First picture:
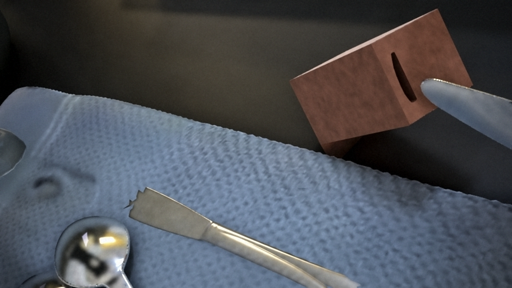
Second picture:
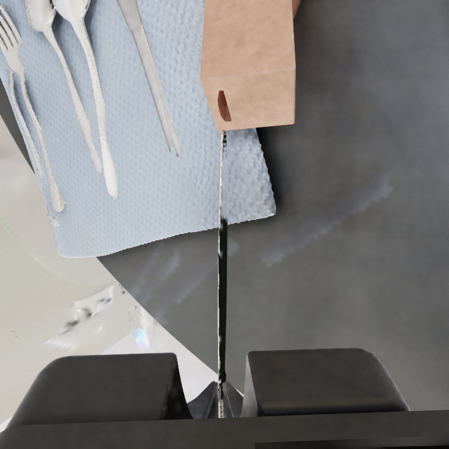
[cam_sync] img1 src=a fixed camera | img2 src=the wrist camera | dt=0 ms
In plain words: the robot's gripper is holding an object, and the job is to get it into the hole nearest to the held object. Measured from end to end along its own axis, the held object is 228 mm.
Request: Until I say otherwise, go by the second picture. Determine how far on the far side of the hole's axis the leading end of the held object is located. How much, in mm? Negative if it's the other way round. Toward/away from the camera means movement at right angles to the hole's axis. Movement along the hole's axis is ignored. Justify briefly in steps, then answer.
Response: The second picture: leading end at [223, 129], hole at [223, 107]
The first picture: leading end at [420, 85], hole at [401, 77]
Let g be the gap along the axis, d the offset away from the second picture's camera, and s the offset to the right in the second picture
s ≈ 0.6 mm
In the second picture it looks 8.5 mm out along the axis: 0.77 g + 0.63 d = 8.5
In the first picture it looks 4.3 mm across the axis (down is positive): 1.0 d + 0.05 s = 4.3
Solving: g = 7.5 mm, d = 4.3 mm
Answer: +4.3
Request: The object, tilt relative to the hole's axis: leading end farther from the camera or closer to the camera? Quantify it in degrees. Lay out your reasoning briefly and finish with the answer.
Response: If it were straight, the object would be seen about 54° from end-on
It's seen about 86° from end-on
Its tail end leans 86 - 54 = 32° farther from the camera, so its leading end points closer to the camera
Answer: closer, 32°
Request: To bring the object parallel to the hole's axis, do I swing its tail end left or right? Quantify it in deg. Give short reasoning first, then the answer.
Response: Leading end at [223, 129]
50 mm back along its center line: [221, 248]
If it were straight, that would be at [219, 249]
The difference has a component of 2.1 px right
At about 2.54 px/mm, that's 2.1 / 2.54 = 0.8 mm
Its tail end leans asin(0.8 / 50) = 1° that way, so its leading end points left
Answer: left, 1°
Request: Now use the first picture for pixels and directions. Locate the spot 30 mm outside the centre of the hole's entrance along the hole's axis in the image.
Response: [465, 56]
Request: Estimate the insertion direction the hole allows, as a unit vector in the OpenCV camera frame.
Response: [-0.40, 0.11, 0.91]
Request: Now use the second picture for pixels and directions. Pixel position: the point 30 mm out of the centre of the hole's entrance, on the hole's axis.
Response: [220, 174]
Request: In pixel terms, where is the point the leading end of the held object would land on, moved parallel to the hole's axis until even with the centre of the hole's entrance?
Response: [224, 114]
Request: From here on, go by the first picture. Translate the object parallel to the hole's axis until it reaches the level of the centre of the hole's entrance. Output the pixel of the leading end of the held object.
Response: [406, 89]
